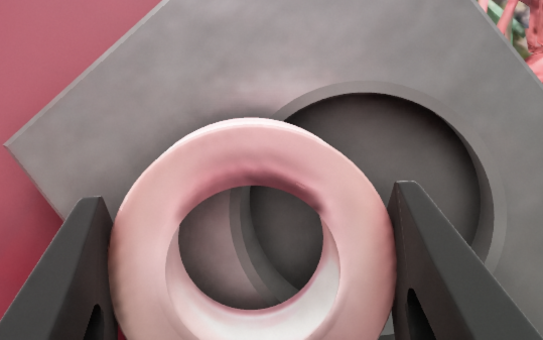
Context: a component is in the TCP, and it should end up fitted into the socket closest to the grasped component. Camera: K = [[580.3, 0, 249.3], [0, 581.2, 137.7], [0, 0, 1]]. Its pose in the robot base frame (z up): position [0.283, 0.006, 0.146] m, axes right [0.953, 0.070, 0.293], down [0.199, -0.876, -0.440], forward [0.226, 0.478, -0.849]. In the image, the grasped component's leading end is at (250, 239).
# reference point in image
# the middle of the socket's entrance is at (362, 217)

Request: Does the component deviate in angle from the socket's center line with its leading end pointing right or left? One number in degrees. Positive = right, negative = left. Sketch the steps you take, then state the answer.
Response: Leading end at (250, 239)
10 mm back along its center line: (251, 255)
If it were straight, that would be at (240, 257)
The difference has a component of 10.2 px right
At about 6.05 px/mm, that's 10.2 / 6.05 = 1.7 mm
Its rear end leans asin(1.7 / 10) = 10° that way, so its leading end points left
Final answer: -10

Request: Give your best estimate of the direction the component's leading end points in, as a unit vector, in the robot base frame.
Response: [0.19, 0.56, -0.81]

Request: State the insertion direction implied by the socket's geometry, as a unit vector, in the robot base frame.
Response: [0.36, 0.59, -0.72]

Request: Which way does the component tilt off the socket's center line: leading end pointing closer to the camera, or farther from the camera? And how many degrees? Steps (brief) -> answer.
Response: Leading end at (250, 239)
10 mm back along its center line: (251, 255)
If it were straight, that would be at (240, 257)
The difference has a component of 4.6 px closer to the camera
At about 5.79 px/mm, that's 4.6 / 5.79 = 0.8 mm
Its rear end leans asin(0.8 / 10) = 5° that way, so its leading end points farther from the camera
Final answer: farther, 5°

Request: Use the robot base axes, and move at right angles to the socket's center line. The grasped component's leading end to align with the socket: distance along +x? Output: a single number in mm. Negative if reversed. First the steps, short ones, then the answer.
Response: Move right ≈ 18.6 mm, along [0.93, -0.21, 0.29]
Move farther from the camera ≈ -8.0 mm, along [0.02, -0.78, -0.63]
x: 18.6 × 0.93 + -8.0 × 0.02 = 17.1 mm
Final answer: +17.1

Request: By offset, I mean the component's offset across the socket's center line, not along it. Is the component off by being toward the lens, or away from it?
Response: Away from the lens, 8.0 mm.

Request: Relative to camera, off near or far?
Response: Far

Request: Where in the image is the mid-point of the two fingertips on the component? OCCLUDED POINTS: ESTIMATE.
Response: (249, 209)

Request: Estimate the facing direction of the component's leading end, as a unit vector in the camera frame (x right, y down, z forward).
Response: [-0.01, -0.09, 1.00]

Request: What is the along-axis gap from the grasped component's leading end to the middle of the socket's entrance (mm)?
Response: 5.6 mm

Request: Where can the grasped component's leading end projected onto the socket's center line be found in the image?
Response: (363, 225)

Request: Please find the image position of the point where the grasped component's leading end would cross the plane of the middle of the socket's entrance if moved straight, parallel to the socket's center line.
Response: (255, 230)
